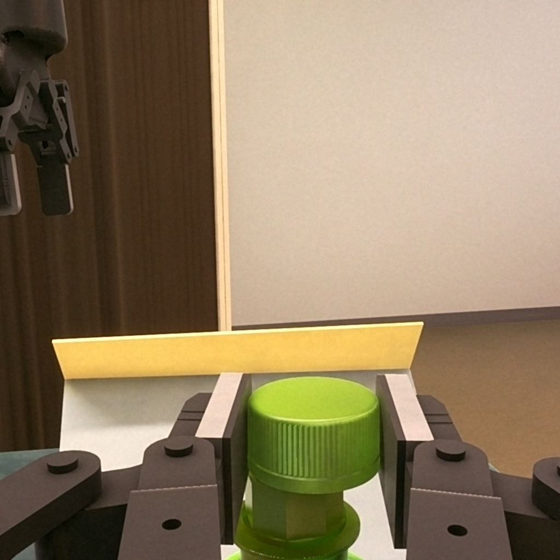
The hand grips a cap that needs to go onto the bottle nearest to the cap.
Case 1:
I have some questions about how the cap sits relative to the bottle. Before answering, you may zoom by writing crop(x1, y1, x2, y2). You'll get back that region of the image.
crop(200, 280, 480, 560)
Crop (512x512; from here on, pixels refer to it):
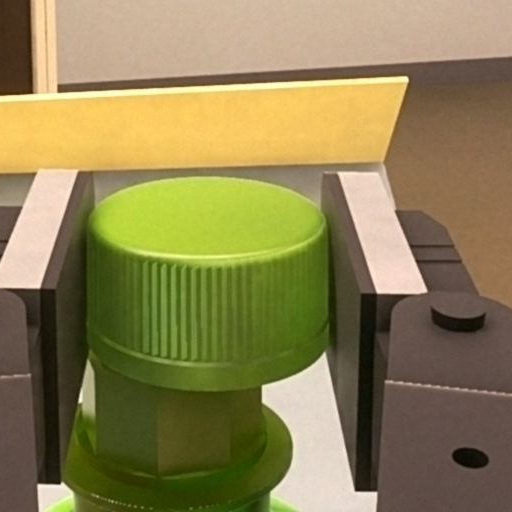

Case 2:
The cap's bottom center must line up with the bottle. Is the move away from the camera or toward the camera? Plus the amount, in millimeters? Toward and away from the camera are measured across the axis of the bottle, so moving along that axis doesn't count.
12.3 mm away

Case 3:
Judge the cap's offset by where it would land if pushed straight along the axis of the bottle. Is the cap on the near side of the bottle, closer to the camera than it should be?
Yes

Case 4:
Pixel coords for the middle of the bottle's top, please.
x=170, y=345

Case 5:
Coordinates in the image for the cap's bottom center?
x=207, y=332

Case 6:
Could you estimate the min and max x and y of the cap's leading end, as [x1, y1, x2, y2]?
[86, 284, 329, 391]

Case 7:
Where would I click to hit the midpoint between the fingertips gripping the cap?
x=207, y=262

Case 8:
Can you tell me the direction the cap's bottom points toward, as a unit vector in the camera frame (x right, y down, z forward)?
[0.01, 0.98, 0.18]

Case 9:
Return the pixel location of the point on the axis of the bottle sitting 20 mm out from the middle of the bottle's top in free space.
x=169, y=206

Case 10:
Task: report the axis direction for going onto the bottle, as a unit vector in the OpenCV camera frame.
[0.01, 0.98, 0.18]

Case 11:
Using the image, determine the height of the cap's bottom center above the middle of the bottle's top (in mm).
7.9

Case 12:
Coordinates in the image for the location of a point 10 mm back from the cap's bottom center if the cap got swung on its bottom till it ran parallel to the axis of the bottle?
x=207, y=257

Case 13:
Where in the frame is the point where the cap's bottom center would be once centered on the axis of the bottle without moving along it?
x=170, y=291

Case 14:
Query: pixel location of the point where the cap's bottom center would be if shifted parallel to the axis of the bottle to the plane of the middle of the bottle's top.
x=207, y=390

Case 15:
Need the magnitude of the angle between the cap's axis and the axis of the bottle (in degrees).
0.5

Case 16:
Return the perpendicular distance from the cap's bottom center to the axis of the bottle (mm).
13.2
